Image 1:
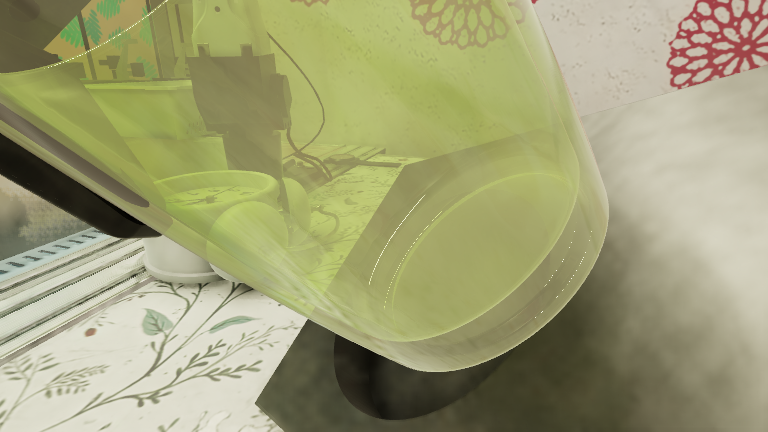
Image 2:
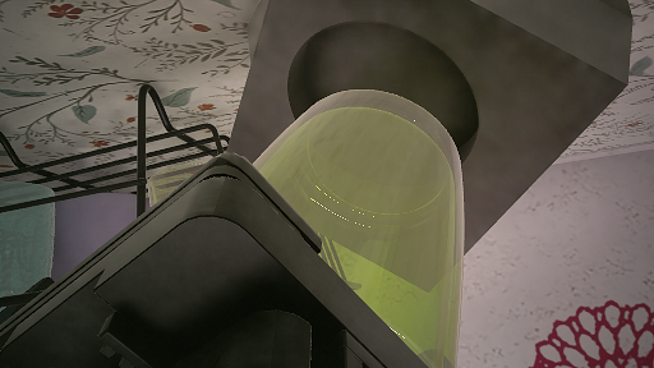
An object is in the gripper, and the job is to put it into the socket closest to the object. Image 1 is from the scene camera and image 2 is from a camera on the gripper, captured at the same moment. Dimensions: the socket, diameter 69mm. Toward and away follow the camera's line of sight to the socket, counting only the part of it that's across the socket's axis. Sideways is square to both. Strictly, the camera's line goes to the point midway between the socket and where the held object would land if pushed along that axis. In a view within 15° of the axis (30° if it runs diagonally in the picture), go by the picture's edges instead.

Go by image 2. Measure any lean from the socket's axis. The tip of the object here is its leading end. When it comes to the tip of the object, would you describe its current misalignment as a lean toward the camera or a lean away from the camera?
Away

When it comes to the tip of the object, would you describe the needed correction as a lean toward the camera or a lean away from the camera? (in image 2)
Toward

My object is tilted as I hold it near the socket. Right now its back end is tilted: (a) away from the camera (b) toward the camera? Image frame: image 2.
b

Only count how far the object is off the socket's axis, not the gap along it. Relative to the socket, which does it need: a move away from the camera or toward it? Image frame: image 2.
toward

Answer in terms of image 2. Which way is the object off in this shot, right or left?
It's off to the right.

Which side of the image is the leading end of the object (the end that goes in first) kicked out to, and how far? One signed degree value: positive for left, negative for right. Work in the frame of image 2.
3°
